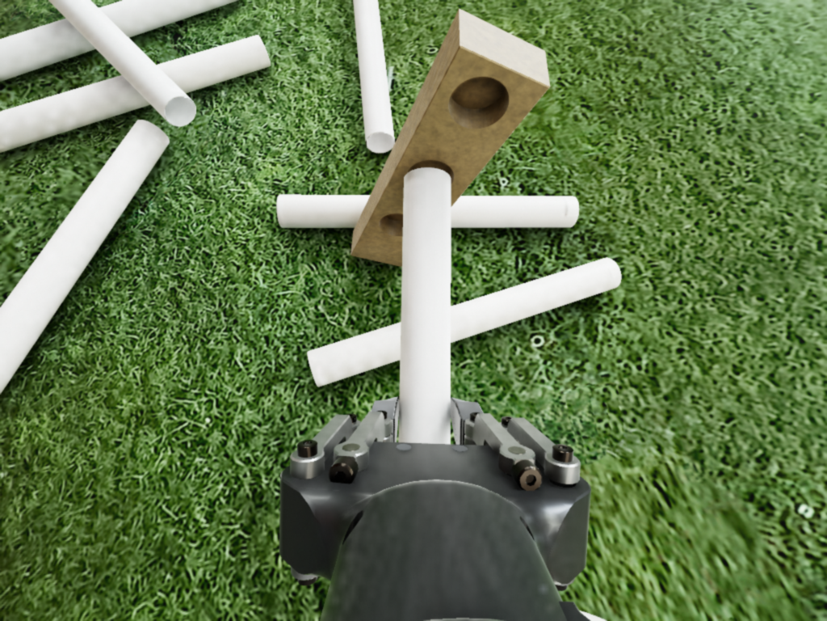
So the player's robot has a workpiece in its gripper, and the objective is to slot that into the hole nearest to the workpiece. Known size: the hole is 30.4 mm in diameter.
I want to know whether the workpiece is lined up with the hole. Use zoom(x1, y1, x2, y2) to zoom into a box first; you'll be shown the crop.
zoom(320, 130, 540, 350)
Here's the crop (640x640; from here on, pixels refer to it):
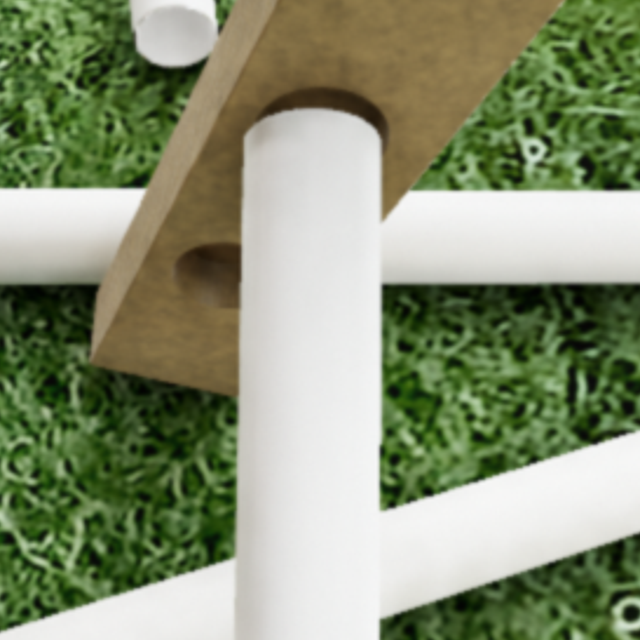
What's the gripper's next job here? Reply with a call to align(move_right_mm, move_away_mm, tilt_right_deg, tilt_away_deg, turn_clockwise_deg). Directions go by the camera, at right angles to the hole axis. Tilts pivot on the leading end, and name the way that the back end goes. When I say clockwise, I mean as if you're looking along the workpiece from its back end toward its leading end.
align(1.9, 3.4, -1, -14, 0)
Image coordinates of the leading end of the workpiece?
(312, 142)
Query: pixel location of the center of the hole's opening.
(320, 137)
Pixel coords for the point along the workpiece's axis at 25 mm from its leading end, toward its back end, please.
(310, 253)
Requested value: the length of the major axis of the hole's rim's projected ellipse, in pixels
138
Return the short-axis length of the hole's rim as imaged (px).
96
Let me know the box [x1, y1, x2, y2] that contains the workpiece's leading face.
[244, 107, 380, 173]
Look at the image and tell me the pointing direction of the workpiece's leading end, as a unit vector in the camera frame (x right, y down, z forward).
[0.02, -0.99, 0.14]
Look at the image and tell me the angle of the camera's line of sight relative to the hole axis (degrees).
49
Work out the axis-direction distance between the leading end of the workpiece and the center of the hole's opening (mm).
4.3
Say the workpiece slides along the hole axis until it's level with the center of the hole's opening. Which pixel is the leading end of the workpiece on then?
(312, 126)
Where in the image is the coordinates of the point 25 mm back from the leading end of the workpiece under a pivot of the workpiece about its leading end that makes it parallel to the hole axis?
(309, 239)
